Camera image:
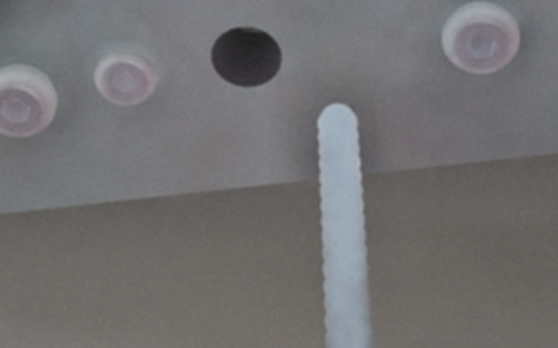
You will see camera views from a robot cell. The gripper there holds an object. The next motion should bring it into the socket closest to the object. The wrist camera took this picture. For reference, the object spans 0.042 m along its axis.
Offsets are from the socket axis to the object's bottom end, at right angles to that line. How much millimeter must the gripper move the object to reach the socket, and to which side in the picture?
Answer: 8.1 mm to the left

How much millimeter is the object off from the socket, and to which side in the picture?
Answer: 8.1 mm to the right

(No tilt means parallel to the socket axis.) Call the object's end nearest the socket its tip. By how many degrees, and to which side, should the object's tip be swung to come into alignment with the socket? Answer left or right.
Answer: 3 degrees, right

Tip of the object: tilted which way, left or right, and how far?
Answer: 3° to the left
